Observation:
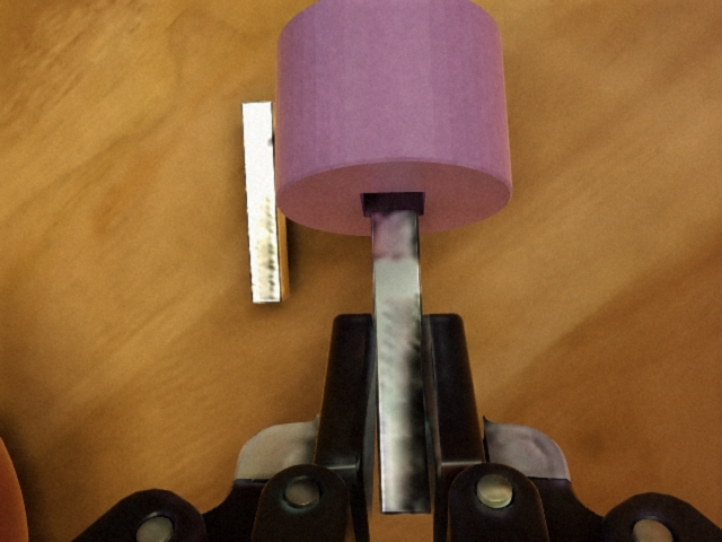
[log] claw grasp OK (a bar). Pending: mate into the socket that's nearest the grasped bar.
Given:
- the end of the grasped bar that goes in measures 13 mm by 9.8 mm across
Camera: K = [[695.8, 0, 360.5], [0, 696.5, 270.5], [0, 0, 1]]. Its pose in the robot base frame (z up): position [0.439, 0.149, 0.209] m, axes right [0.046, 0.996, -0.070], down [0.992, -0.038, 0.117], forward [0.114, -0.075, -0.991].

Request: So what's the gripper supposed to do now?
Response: Swing the bar's tail end 2° away from the viewer, pivoting on its leading end. Move the bar 6 mm toward the viewer. Then guide it straight in.
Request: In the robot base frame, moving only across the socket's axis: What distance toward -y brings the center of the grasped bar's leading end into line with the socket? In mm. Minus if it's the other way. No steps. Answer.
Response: 0
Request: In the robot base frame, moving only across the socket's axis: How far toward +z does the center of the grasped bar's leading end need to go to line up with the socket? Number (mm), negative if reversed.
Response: 6
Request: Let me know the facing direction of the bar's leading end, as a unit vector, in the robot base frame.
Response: [-0.93, 0.01, -0.37]
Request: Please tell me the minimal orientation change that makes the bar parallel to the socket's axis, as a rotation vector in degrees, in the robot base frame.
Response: [0, 2, 1]
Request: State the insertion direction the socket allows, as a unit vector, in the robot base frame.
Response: [-0.94, 0.00, -0.33]
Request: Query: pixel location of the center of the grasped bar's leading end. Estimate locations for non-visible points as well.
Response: (395, 220)
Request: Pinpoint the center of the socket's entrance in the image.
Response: (393, 204)
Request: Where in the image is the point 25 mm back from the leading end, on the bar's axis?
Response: (397, 340)
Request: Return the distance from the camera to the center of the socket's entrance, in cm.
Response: 13.9 cm
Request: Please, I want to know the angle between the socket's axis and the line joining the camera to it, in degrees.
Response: 72
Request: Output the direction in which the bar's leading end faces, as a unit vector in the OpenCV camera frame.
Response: [0.00, -0.97, 0.26]
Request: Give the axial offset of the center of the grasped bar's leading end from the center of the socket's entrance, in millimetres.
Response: 1
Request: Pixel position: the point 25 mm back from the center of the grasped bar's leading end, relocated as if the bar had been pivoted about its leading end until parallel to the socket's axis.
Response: (399, 341)
